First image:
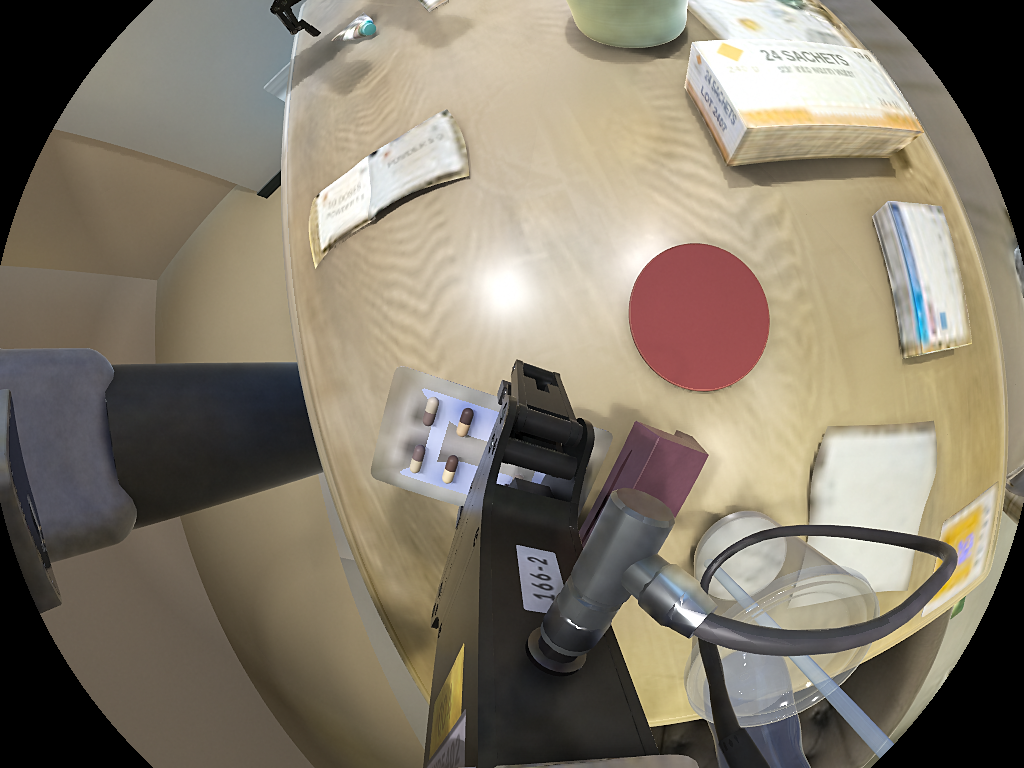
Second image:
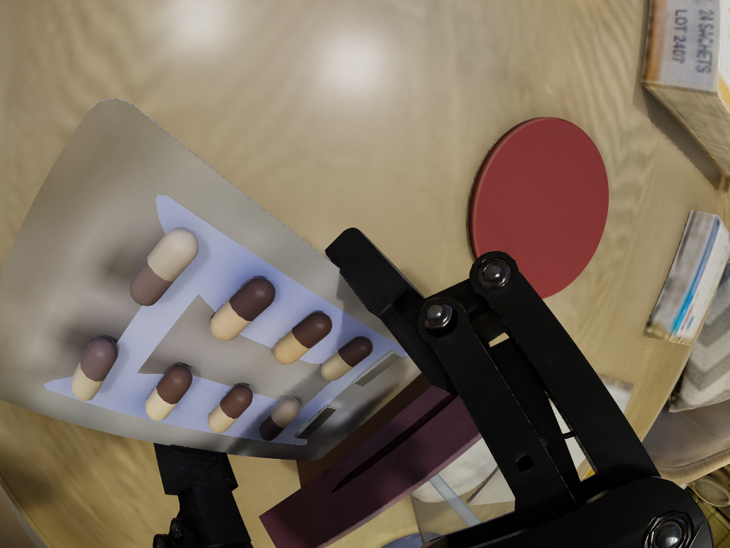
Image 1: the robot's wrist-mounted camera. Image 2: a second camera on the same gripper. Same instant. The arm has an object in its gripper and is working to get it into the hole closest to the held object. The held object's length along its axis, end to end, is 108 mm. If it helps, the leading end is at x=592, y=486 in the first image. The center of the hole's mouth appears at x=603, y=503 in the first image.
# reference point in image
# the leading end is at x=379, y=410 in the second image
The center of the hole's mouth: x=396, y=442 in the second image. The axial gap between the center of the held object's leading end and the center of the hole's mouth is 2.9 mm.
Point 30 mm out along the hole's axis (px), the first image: x=549, y=489
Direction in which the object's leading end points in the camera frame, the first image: [0.94, 0.31, 0.12]
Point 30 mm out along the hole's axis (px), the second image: x=356, y=444
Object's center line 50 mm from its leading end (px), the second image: x=271, y=381
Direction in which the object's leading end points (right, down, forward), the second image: [0.51, 0.42, 0.75]
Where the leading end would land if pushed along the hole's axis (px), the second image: x=382, y=410
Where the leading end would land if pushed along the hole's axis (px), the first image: x=597, y=487
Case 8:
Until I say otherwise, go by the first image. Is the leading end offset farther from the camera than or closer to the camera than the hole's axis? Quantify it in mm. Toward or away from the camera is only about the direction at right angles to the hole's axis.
Farther, 10 mm
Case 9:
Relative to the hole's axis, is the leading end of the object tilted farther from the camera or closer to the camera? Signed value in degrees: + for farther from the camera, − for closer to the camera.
-7
